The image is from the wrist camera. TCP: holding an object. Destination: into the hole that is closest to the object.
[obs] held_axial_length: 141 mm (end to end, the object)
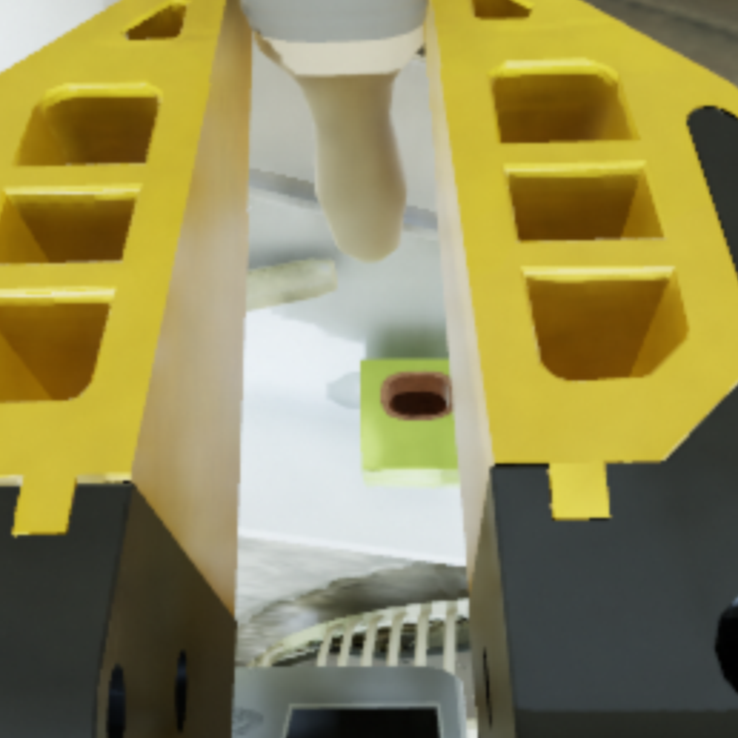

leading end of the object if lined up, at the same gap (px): [424, 265]

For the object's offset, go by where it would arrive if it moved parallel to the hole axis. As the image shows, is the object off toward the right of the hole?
No

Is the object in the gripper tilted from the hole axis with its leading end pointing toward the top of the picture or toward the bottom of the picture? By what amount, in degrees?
down, 0.6 degrees
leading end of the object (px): [370, 249]
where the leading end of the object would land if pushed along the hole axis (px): [382, 384]
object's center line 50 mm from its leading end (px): [355, 146]

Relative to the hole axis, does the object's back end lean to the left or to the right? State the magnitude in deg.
left, 0.7 degrees

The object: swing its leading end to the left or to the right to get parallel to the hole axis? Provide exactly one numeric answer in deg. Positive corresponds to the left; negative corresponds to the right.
0.7
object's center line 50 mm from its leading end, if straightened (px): [360, 150]
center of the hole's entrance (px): [418, 395]

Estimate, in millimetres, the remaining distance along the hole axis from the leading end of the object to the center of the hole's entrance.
Hard to tell when looking along the axis: roughly 97 to 134 mm. A look from the side would help.

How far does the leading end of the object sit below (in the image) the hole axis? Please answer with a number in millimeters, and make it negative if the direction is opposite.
-2.5

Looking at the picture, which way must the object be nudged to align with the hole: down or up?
Down
